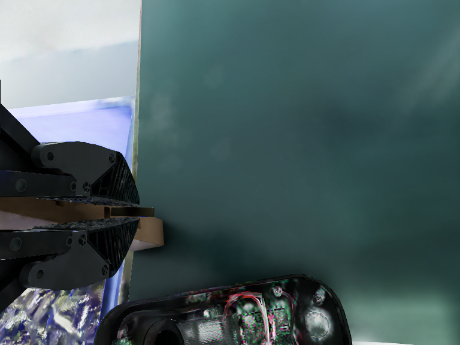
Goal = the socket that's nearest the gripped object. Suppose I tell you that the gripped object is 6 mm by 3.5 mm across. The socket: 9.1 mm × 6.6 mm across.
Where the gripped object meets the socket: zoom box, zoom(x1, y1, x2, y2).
zoom(80, 140, 180, 240)
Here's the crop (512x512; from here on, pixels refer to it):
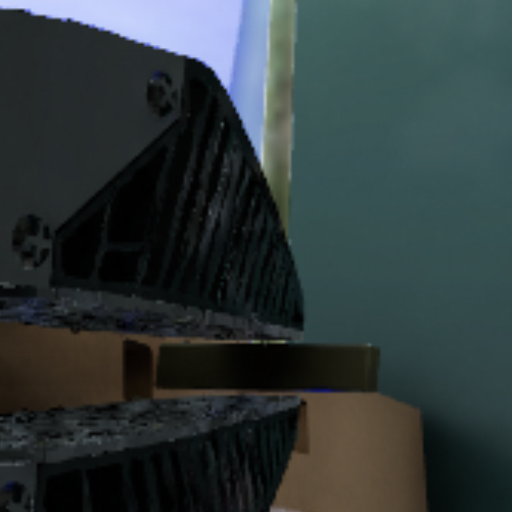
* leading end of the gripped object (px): (162, 366)
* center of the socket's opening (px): (138, 374)
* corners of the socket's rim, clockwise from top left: (123, 336), (152, 346), (152, 411), (123, 403)
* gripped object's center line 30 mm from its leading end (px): (373, 369)
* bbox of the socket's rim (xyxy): [123, 336, 152, 411]
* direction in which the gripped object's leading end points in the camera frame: [-0.98, 0.01, 0.19]
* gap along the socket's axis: 5.6 mm
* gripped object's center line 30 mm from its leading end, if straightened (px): (373, 322)
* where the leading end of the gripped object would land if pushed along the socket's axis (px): (124, 374)
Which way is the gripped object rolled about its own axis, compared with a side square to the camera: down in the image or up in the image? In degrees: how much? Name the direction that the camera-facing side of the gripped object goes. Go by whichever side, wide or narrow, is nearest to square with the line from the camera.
Can't tell exactly from this view: somewhere between 8° up and 21° down. A closer look or another angle would help.
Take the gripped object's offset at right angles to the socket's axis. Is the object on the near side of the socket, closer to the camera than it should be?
Yes
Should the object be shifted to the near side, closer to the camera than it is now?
No
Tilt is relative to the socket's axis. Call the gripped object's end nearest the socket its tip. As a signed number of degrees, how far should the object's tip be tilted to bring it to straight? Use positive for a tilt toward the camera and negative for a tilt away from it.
+2°
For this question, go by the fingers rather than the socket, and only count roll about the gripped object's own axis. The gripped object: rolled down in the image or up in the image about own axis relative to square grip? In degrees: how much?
Unclear from this view: probably between 26° up and 2° down. I'd look again from closer, or from another side.
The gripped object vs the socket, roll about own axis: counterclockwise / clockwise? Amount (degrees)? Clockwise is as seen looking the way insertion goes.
Unclear from this view: probably between 1° counterclockwise and 30° counterclockwise. A closer look or another angle would help.
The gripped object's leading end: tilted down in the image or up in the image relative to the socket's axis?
up
